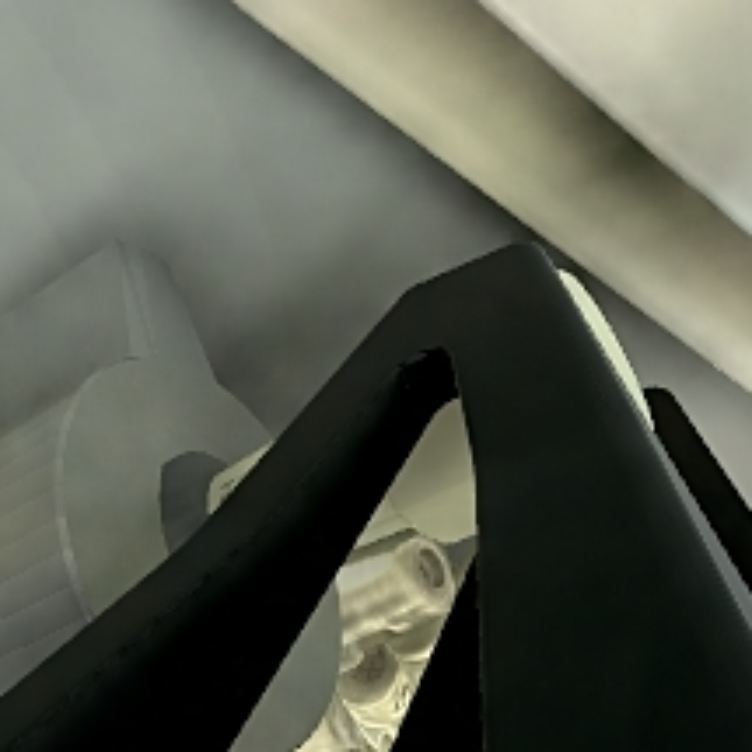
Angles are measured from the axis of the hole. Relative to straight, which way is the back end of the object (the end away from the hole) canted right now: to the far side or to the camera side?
Camera side
